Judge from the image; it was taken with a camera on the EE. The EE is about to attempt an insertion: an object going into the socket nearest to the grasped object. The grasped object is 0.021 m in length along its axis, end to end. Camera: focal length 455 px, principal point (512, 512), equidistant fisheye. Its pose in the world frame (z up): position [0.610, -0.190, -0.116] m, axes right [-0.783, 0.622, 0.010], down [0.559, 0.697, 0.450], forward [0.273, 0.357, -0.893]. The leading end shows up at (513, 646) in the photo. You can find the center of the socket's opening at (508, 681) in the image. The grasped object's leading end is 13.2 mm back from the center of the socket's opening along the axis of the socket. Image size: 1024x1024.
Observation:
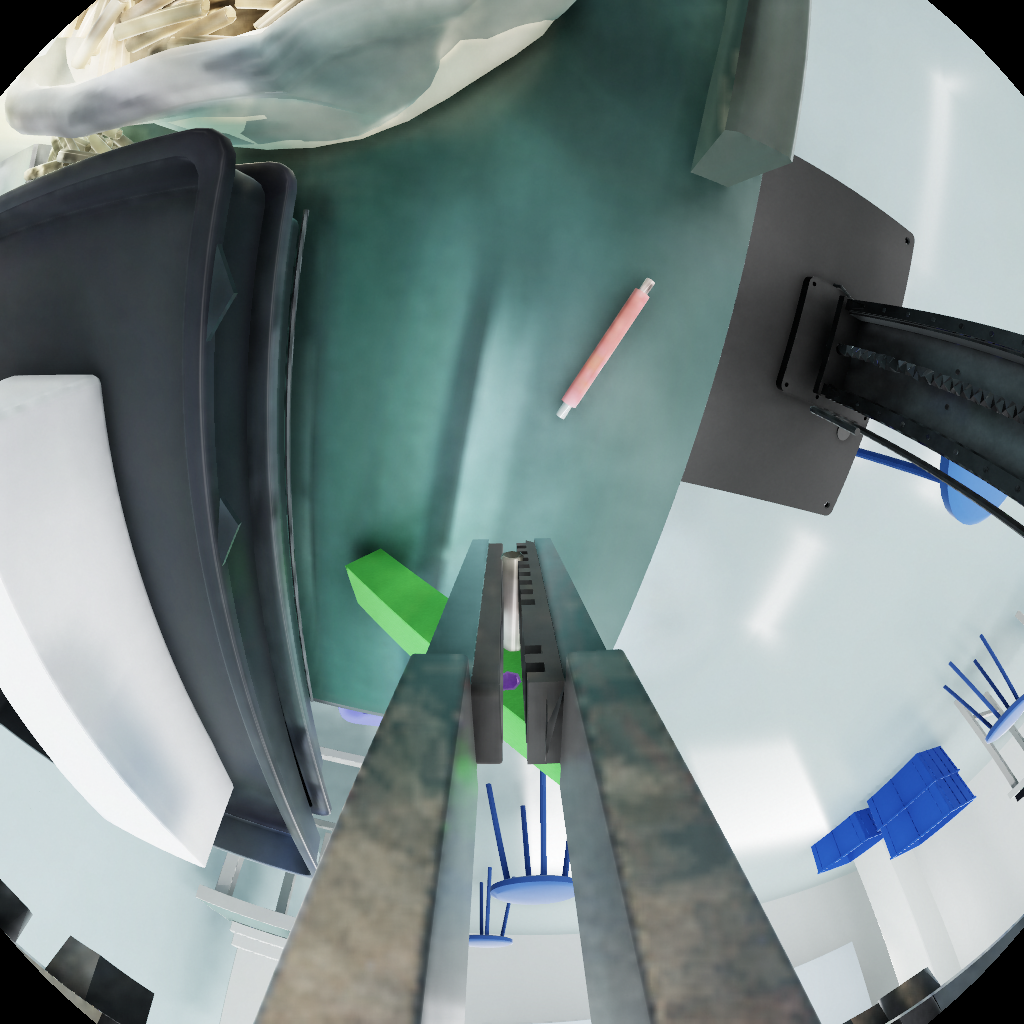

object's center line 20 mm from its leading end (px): (512, 559)
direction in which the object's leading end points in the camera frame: [0.01, 0.96, 0.29]
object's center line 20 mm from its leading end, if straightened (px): (501, 568)
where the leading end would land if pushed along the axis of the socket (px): (519, 687)
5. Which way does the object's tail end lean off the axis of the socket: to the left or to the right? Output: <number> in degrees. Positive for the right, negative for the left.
6
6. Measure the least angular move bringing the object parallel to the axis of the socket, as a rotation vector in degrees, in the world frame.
[-8, 5, 6]
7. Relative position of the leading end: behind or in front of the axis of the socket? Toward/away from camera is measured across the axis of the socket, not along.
in front
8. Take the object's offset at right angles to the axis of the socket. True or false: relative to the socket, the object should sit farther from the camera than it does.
True
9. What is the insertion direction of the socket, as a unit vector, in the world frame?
[0.53, 0.85, 0.00]
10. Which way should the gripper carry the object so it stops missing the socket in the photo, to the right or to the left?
It should carry it to the left.
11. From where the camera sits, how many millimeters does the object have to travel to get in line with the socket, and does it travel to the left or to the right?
2.4 mm, to the left
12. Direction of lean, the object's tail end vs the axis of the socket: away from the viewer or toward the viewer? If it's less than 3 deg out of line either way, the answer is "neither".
away
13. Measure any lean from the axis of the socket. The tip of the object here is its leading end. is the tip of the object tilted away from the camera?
no
